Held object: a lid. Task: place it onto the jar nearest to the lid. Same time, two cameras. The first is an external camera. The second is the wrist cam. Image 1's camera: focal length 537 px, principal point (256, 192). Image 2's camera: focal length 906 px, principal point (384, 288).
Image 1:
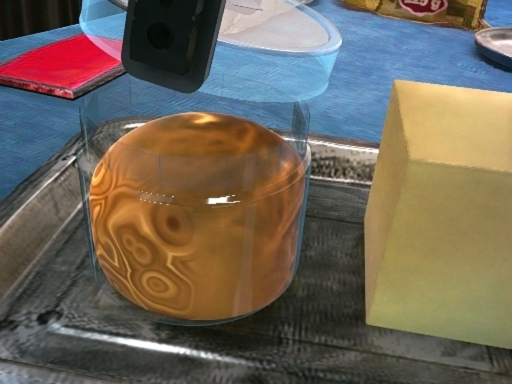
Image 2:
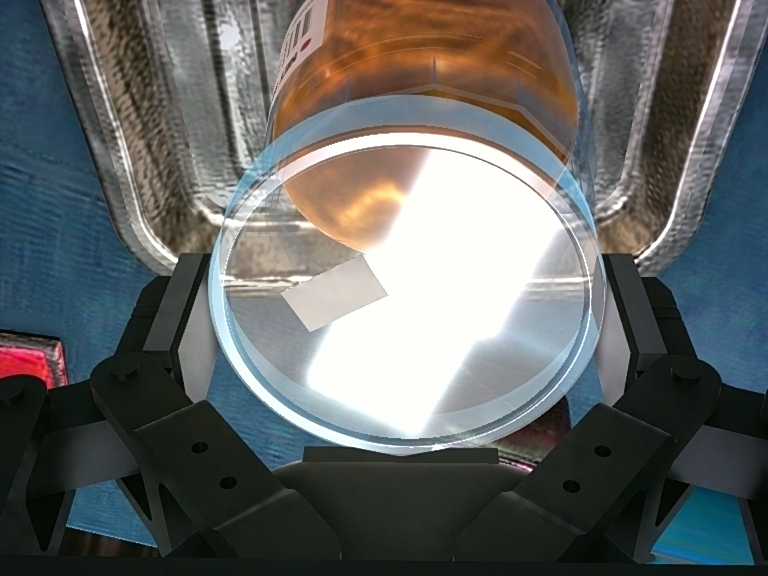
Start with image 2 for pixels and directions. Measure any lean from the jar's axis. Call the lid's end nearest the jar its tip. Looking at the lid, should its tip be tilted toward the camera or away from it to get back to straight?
toward

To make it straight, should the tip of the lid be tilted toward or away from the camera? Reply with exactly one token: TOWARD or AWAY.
TOWARD

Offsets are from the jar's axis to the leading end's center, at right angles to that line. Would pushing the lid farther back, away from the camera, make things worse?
No

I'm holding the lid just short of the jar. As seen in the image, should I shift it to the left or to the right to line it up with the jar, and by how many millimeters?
To the right, 5 mm

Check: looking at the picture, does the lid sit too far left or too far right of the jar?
Too far left

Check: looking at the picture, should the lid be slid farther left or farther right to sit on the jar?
Farther right
